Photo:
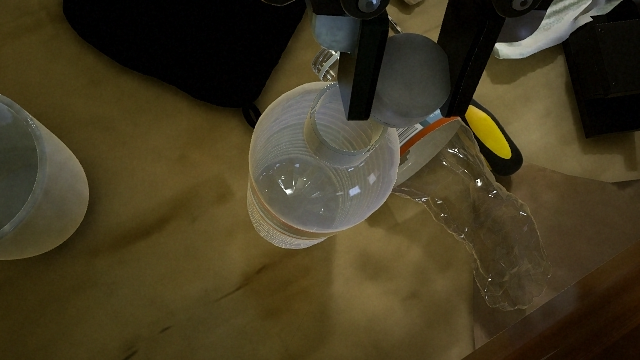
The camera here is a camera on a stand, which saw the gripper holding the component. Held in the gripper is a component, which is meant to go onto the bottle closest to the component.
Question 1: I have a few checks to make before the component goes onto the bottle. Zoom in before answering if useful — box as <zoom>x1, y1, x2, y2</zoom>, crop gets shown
<zoom>240, 0, 550, 310</zoom>
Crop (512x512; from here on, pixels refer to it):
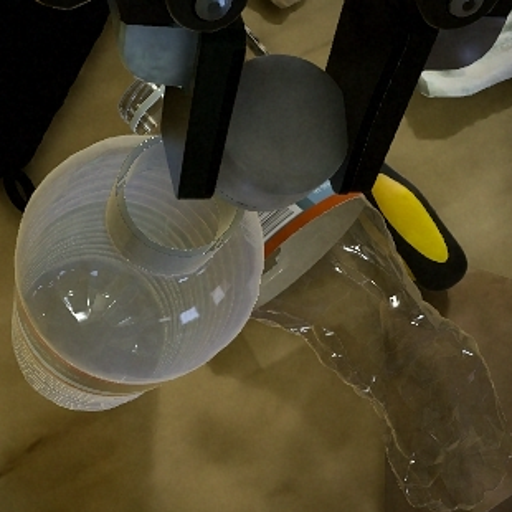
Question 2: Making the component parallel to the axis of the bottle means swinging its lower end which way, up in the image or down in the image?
down
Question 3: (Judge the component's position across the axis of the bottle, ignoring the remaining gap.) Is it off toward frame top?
Yes
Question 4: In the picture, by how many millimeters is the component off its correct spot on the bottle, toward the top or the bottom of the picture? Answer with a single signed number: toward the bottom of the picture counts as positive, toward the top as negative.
-9.0 mm
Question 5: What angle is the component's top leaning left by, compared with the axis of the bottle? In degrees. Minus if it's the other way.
1
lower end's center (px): [259, 146]
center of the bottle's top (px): [182, 193]
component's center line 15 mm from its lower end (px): [283, 122]
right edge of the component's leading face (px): [325, 150]
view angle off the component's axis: 23°
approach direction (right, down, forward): [-0.15, 0.19, 0.97]
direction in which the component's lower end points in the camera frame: [-0.12, 0.10, 0.99]
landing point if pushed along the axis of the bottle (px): [254, 153]
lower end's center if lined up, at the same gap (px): [186, 187]
